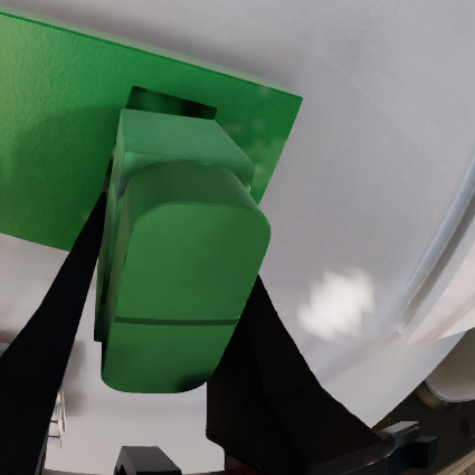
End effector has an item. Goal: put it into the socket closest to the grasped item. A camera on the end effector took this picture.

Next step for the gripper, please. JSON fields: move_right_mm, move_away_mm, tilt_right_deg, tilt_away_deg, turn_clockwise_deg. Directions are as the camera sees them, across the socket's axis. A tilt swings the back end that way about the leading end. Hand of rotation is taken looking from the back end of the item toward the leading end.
{"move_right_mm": 0.4, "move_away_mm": -2.4, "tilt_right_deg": -1, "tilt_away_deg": 3, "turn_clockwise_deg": 7}
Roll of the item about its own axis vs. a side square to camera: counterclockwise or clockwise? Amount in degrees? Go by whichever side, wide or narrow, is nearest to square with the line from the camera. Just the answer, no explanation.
Clockwise, 20°
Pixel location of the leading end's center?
(153, 200)
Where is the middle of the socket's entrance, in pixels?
(149, 175)
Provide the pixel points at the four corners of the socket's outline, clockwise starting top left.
(132, 84), (217, 108), (163, 246), (88, 231)
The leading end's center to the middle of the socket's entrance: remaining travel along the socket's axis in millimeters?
14.5 mm
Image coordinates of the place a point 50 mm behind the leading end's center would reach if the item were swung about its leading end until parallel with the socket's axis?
(171, 308)
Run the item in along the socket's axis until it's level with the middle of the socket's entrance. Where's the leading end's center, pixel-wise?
(149, 180)
